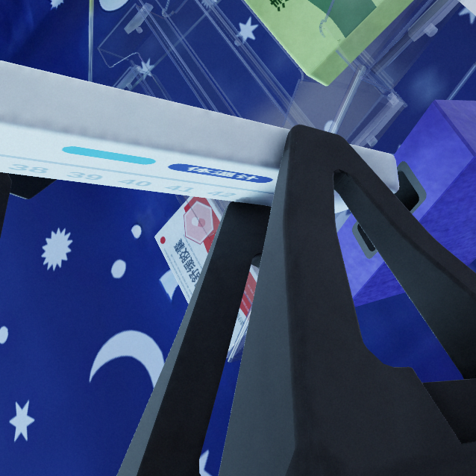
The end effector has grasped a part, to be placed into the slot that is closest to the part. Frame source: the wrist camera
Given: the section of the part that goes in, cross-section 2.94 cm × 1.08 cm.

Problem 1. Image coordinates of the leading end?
(367, 187)
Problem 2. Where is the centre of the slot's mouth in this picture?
(386, 213)
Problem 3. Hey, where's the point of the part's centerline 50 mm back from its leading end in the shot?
(201, 158)
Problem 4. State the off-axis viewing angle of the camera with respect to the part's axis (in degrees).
50°
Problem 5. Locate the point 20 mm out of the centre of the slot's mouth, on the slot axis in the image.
(334, 222)
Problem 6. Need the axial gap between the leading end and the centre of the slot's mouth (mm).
13.6 mm
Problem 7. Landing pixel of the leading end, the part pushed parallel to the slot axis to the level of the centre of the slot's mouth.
(402, 184)
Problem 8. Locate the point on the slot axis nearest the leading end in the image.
(351, 219)
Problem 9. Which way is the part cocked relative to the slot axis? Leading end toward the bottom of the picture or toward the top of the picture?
down
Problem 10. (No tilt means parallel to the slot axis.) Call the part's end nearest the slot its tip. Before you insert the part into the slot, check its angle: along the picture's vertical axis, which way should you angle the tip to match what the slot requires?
Up
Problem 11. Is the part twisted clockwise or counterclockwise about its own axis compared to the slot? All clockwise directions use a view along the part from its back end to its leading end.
clockwise
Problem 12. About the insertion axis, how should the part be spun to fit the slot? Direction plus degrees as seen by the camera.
CCW 22°
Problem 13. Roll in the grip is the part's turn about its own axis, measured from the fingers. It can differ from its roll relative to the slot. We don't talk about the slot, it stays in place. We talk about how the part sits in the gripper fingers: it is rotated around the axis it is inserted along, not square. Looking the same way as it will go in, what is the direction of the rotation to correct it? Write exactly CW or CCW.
CCW
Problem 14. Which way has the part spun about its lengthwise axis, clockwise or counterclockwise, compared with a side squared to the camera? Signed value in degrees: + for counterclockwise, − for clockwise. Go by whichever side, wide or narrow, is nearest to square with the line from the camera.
23
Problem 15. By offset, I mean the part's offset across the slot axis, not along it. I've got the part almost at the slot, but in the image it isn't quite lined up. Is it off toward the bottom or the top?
top
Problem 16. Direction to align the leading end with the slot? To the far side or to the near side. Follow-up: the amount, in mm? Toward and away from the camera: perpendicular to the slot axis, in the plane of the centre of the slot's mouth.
far side, 9.3 mm
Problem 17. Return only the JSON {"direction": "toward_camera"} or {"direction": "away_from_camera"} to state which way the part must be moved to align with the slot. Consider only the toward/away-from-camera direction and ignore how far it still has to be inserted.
{"direction": "away_from_camera"}
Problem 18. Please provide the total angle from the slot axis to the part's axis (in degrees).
12°
